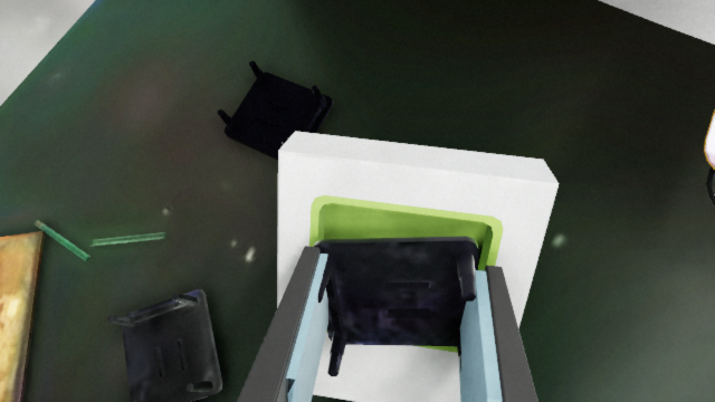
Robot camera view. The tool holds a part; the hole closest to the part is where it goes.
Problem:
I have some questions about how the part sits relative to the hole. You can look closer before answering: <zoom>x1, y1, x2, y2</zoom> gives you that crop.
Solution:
<zoom>220, 32, 590, 402</zoom>
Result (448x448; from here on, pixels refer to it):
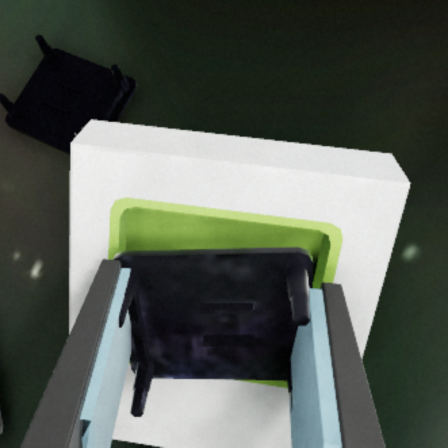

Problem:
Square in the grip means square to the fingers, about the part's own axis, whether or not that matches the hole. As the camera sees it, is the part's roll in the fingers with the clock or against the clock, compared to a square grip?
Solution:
against the clock

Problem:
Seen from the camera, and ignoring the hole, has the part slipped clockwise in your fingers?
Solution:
No

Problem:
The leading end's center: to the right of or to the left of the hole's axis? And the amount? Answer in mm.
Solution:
1 mm right

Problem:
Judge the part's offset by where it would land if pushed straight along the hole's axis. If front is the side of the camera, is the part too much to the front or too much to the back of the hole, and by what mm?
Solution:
Too much to the back, 1 mm.

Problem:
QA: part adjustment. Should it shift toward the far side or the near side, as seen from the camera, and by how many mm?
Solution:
Near side, 1 mm

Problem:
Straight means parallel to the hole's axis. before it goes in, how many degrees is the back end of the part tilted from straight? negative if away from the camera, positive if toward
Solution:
-7.9°

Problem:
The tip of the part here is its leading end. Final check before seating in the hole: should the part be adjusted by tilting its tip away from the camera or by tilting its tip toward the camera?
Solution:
It should be adjusted by tilting its tip 7.9° away from the camera.

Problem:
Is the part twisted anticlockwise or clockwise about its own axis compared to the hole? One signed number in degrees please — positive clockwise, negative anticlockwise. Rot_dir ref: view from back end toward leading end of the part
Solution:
-10.0

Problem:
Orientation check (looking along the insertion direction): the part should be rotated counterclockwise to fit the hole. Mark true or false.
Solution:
False

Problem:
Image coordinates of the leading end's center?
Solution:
[215, 314]

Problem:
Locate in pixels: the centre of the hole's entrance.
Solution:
[214, 298]

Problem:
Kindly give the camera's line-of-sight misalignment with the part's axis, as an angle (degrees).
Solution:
43.2

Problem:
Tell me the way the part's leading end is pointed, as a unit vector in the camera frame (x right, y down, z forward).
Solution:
[0.11, -0.54, 0.84]

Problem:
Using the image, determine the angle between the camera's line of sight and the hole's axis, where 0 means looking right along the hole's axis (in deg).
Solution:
33.9

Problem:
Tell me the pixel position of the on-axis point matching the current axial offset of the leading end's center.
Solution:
[213, 311]

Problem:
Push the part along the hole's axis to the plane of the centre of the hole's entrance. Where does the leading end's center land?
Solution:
[216, 301]
